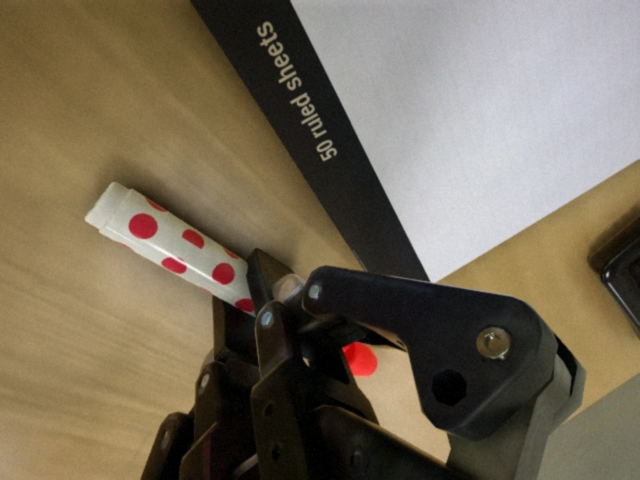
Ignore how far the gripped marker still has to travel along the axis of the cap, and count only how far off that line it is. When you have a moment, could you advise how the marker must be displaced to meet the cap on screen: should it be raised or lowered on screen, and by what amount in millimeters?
Lowered, 2.1 mm
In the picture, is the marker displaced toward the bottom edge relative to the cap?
No
